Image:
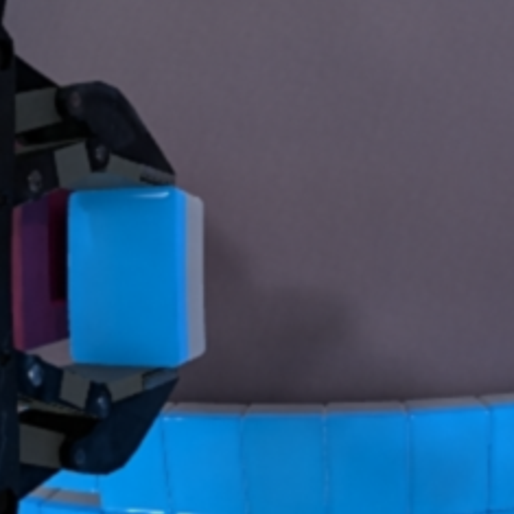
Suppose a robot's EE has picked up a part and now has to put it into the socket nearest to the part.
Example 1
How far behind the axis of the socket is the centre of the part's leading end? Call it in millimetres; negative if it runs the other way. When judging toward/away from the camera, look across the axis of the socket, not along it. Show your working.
Leading end at [87, 277], socket at [68, 223]
Gap along the axis ≈ 9.3 mm
Pushed straight in, it lands at [62, 277]
Its miss has a component of 7.1 px toward the viewer
Scale that way ≈ 1.37 px/mm
Offset = 7.1 / 1.37 = 5.2 mm
Final answer: -5.2

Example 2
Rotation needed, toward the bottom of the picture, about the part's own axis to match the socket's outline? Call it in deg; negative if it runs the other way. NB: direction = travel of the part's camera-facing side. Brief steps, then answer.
Across its leading end, its midline runs from [88, 197] to [90, 356]
Matched to the socket, that would run from [87, 197] to [91, 356]
So it's rolled about 2° toward the top of the picture
Final answer: 2

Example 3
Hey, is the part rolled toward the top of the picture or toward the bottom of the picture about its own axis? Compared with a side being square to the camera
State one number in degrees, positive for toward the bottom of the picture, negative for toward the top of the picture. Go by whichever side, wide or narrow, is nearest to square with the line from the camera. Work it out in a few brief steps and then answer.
Across its leading end, its midline runs from [88, 197] to [90, 356]
Square to the camera, that would run from [88, 197] to [90, 356]
So it's rolled about 0°
Final answer: 0

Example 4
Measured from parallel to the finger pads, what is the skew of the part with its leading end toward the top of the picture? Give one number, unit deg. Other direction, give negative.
0

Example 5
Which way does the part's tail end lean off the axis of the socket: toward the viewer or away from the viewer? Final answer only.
Toward

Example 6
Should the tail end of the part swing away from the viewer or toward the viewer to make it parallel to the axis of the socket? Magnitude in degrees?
3° away
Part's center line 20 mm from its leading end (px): [142, 276]
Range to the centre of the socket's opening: 19.4 cm
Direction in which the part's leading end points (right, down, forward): [-1.00, 0.02, -0.03]
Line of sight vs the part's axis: 61°
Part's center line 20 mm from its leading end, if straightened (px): [143, 276]
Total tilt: 3°
